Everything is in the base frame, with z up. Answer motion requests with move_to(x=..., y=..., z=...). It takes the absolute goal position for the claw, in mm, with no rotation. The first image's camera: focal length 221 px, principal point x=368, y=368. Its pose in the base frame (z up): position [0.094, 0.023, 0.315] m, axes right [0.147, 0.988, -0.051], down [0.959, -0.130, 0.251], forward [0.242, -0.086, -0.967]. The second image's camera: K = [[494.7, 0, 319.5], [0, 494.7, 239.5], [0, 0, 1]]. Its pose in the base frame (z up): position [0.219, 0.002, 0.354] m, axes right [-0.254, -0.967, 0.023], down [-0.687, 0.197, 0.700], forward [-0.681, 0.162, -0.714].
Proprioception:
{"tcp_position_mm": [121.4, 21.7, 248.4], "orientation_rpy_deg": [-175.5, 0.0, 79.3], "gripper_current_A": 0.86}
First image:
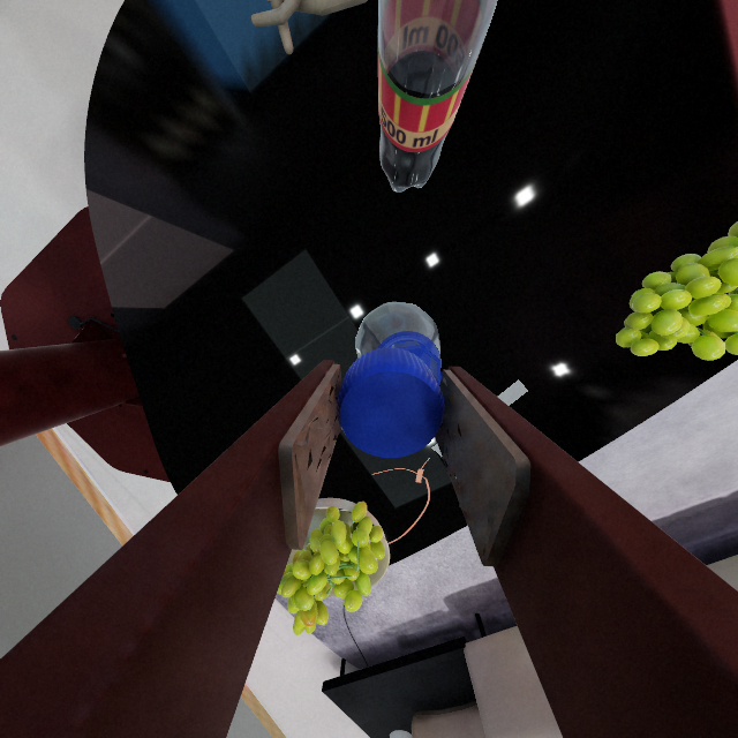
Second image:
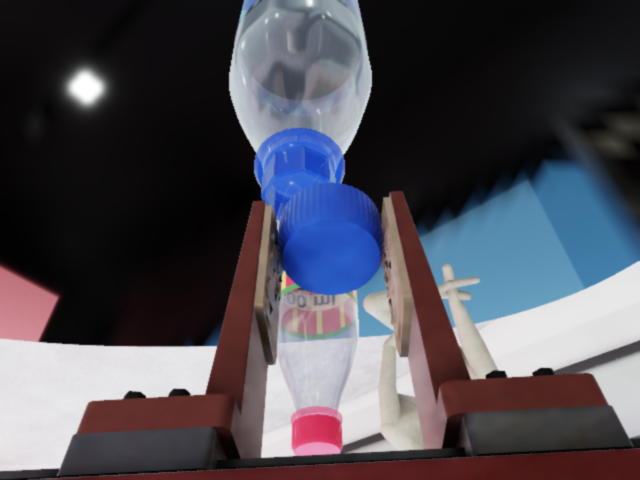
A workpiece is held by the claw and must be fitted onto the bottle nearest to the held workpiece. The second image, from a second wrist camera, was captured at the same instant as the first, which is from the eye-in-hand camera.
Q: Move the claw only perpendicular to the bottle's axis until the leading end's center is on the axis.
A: move_to(x=121.6, y=31.4, z=248.4)
